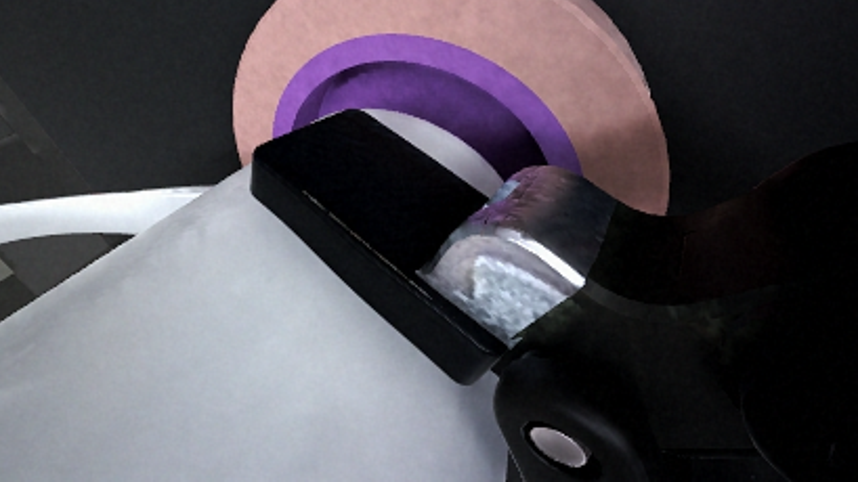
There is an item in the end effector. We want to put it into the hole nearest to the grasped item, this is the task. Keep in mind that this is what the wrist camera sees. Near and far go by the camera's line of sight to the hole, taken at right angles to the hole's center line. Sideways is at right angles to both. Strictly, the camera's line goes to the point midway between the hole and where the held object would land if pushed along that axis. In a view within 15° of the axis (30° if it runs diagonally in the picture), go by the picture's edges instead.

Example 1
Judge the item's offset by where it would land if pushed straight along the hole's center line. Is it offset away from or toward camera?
Away

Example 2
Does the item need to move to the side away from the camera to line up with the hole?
No
